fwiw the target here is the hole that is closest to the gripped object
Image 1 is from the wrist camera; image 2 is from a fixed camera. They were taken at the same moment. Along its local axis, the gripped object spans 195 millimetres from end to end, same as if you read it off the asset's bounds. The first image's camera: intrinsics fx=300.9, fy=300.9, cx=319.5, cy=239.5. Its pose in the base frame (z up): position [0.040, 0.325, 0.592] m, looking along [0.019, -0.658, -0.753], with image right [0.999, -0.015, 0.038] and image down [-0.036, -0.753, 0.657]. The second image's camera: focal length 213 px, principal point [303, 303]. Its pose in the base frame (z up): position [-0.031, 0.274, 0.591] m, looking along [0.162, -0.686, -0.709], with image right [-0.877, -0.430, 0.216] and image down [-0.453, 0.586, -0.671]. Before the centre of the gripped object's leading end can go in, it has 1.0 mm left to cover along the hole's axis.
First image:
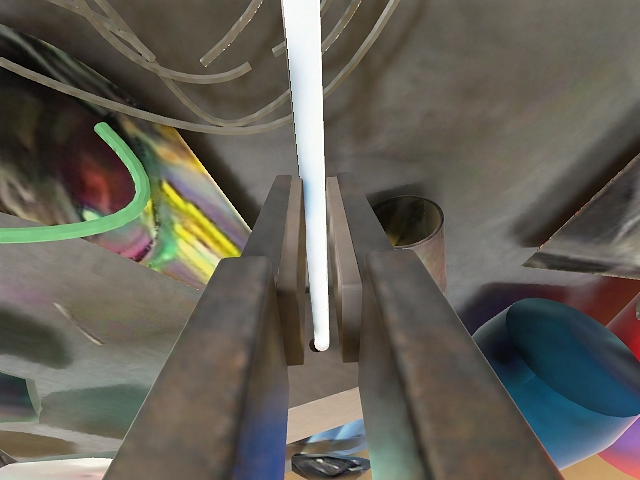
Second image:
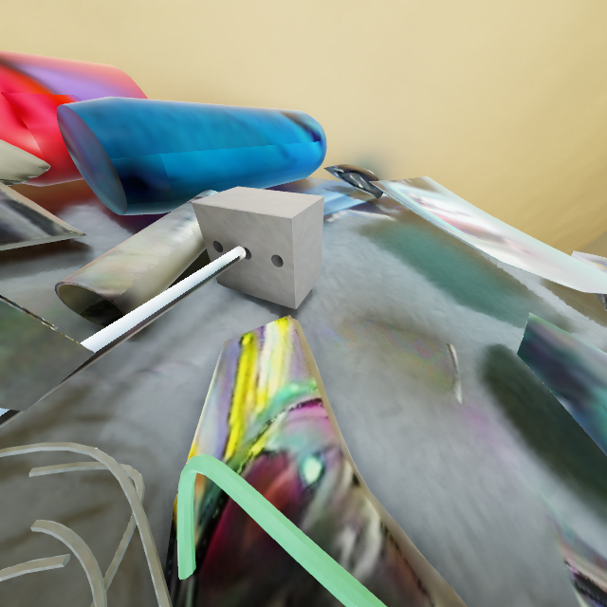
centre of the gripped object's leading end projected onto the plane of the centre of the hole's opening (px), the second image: [242, 251]
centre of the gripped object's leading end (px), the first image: [322, 344]
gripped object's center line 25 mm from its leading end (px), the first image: [320, 318]
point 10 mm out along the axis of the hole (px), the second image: [236, 260]
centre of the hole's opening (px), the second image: [245, 253]
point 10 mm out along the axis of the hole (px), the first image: [316, 334]
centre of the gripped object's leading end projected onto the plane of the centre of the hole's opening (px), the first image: [322, 345]
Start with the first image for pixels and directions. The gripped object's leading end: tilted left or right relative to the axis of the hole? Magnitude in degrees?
1 degree right
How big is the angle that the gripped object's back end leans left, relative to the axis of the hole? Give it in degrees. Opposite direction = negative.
1
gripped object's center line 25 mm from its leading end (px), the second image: [214, 269]
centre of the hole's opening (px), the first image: [317, 344]
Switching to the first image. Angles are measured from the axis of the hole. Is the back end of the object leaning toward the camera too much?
Yes
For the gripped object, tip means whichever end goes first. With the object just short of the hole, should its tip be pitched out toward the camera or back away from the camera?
Out toward the camera
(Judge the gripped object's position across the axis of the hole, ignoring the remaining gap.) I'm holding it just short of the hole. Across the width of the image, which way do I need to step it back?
To the left.
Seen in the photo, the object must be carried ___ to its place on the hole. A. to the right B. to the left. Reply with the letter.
B
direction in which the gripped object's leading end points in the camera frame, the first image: [0.04, 0.73, 0.68]
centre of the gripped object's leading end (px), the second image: [241, 251]
